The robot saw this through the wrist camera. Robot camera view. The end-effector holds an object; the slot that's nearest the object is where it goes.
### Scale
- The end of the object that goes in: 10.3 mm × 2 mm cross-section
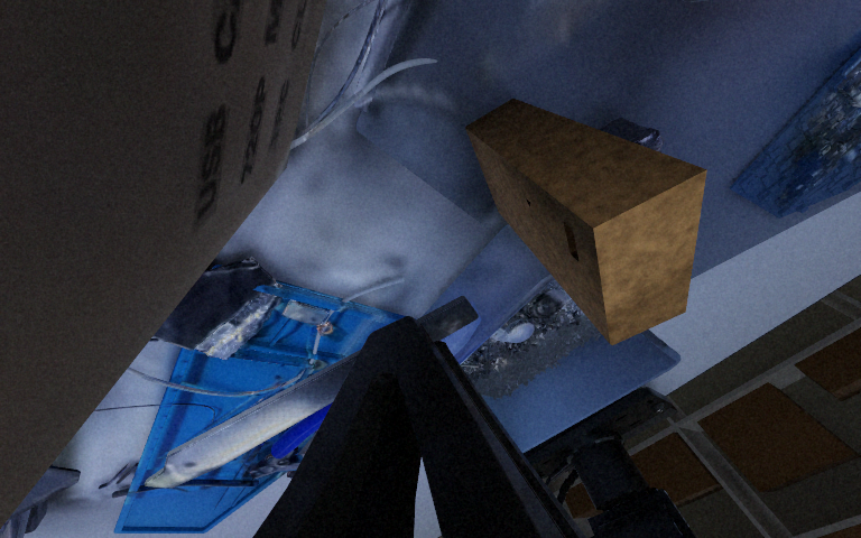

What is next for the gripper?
Shift the object 3.0 mm toward the top of the picture and 4.1 mm away from the viewer. Then guide it straight in.

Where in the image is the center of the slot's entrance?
(571, 242)

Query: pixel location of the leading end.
(472, 306)

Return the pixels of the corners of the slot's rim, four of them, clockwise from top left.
(562, 220), (572, 228), (579, 262), (570, 254)

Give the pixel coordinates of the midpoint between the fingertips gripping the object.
(411, 339)

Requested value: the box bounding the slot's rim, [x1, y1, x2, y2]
[562, 220, 579, 262]

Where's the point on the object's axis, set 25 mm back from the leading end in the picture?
(392, 350)

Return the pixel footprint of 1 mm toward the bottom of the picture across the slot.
3.8

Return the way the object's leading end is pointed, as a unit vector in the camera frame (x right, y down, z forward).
[0.86, -0.50, -0.14]

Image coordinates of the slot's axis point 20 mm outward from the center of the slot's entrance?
(502, 277)

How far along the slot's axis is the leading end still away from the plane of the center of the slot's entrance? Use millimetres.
30.6 mm

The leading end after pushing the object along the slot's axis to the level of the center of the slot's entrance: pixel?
(582, 250)

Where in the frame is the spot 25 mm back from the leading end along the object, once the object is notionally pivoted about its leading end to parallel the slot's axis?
(390, 347)
